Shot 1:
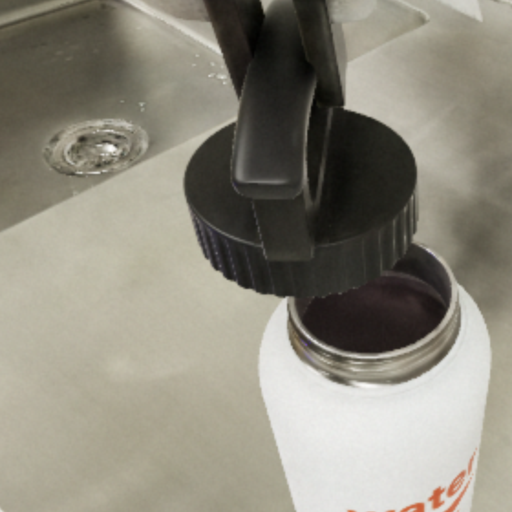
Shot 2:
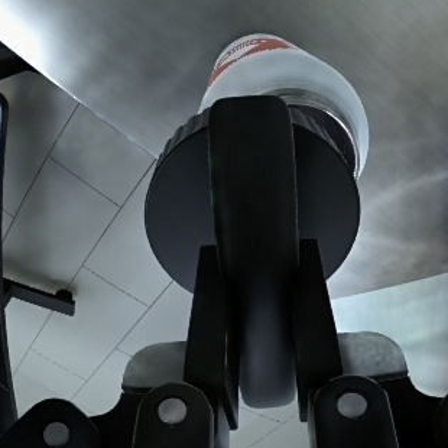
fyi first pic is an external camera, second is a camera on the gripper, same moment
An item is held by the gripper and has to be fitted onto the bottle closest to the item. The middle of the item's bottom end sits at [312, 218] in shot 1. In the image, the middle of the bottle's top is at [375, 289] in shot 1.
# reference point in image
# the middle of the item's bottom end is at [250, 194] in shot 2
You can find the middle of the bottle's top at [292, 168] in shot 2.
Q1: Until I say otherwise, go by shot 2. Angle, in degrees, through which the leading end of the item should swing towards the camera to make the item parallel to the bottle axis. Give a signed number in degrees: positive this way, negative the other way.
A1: 0

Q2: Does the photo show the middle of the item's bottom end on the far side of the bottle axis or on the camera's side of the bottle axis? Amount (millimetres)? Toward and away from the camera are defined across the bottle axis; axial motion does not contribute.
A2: camera's side, 6.9 mm

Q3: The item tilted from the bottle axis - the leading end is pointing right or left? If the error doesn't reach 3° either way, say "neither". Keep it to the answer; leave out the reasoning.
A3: neither
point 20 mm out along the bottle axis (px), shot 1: [372, 251]
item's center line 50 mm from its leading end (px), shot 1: [291, 86]
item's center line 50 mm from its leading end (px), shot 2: [258, 279]
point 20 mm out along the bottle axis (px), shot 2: [299, 187]
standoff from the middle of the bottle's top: 31.3 mm
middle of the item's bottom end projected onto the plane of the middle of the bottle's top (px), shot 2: [247, 163]
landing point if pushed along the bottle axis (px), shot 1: [321, 281]
